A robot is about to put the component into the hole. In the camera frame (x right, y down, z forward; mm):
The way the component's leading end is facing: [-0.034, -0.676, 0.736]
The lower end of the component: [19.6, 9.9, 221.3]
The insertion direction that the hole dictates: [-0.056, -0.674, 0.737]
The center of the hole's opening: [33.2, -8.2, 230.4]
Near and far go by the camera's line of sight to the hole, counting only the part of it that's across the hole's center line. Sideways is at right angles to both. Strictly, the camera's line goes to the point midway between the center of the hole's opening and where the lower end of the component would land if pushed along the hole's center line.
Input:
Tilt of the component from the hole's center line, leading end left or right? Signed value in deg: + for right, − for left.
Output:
+1
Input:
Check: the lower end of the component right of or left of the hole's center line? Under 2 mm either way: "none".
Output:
left
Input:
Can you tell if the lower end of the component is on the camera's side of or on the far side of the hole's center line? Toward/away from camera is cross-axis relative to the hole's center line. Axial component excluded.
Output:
far side
